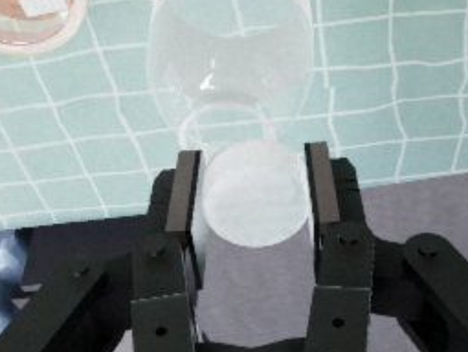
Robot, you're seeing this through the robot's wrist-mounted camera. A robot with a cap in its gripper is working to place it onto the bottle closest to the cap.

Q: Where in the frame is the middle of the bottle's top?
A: (225, 170)
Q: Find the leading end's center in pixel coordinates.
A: (255, 179)
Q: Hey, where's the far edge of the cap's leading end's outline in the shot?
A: (254, 218)
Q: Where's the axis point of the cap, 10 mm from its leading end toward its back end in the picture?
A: (255, 201)
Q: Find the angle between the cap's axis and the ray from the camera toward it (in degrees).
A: 39°
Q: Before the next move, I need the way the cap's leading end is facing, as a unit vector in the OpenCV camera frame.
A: [0.00, -0.56, 0.83]
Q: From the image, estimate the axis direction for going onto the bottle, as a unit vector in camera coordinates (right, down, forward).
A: [0.01, -0.71, 0.71]
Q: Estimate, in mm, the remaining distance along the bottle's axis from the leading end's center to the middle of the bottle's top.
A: 4.8 mm
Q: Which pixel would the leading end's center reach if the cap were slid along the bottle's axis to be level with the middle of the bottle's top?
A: (255, 167)
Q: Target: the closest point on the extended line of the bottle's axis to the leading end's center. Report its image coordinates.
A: (225, 183)
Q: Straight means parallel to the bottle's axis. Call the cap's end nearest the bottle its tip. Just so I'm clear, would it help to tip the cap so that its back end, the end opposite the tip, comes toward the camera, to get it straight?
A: No
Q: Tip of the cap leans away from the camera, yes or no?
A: Yes
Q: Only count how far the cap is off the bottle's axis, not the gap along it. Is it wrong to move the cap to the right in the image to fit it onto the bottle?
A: Yes
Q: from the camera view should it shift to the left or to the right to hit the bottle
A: to the left
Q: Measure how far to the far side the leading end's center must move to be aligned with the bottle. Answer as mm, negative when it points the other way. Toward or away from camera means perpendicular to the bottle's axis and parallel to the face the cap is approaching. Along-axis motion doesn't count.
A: 2.0
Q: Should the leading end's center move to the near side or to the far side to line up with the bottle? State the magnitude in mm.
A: far side, 2.0 mm
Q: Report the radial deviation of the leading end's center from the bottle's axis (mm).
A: 9.1 mm
